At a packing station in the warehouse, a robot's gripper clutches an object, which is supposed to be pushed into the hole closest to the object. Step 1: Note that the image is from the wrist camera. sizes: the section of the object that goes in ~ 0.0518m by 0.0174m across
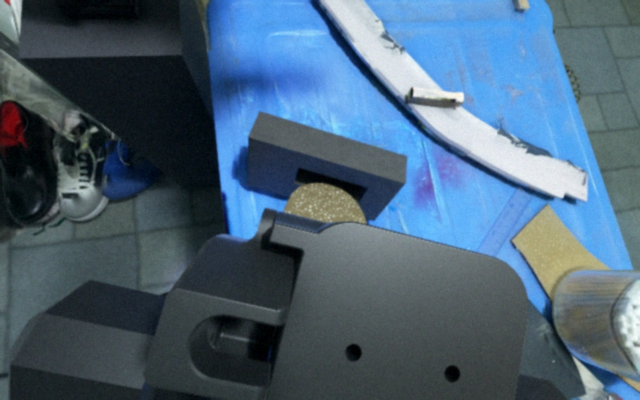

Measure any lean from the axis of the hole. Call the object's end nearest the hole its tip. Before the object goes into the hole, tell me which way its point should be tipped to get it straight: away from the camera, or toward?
Toward
